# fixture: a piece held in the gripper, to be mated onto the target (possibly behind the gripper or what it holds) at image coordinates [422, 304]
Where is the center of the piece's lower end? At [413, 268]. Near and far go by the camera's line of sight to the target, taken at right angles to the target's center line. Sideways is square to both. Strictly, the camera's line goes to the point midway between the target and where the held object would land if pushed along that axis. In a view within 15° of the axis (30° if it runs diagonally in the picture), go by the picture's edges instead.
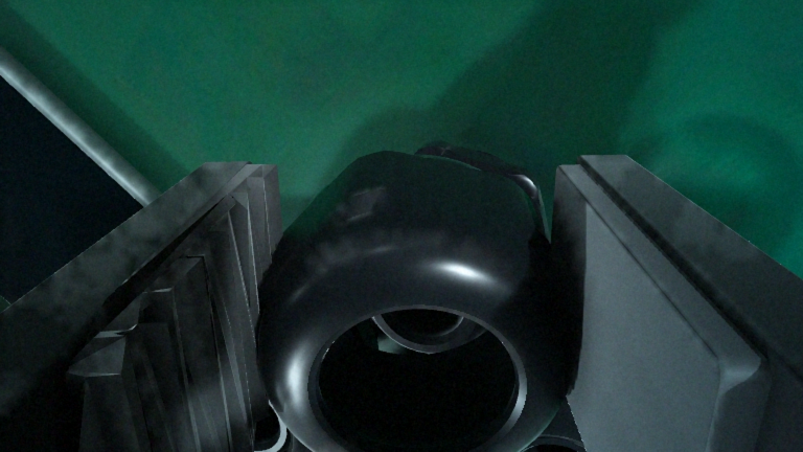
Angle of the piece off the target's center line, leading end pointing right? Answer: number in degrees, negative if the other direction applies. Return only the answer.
-17

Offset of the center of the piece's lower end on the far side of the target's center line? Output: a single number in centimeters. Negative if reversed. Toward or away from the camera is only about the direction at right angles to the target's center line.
-1.1
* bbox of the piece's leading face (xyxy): [289, 152, 538, 364]
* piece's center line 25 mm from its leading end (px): [416, 384]
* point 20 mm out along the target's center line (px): [388, 371]
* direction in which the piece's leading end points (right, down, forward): [0.01, -0.47, 0.88]
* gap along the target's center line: 0.9 cm
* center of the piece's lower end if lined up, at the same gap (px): [408, 332]
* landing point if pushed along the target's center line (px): [428, 244]
